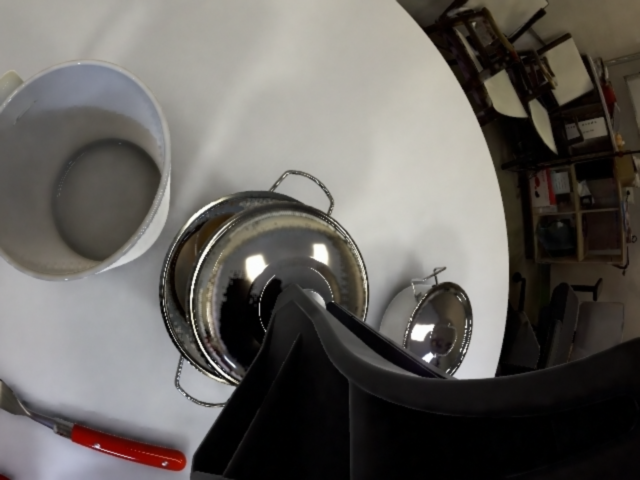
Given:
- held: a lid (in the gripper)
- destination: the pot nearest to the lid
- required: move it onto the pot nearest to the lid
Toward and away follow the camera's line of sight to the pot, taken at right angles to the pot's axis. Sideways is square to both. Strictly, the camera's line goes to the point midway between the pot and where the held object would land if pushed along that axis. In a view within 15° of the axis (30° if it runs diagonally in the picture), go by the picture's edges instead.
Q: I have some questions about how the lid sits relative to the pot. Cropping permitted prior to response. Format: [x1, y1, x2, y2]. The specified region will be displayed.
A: [110, 90, 470, 450]
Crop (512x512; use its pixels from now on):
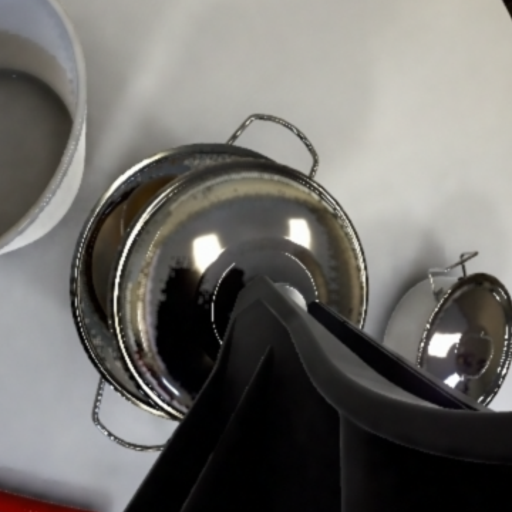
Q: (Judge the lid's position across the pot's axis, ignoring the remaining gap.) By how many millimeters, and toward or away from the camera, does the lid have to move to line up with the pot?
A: 12.1 mm toward the camera.
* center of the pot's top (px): (218, 289)
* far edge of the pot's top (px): (329, 336)
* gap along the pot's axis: 2.8 mm
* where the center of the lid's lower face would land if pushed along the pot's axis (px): (249, 301)
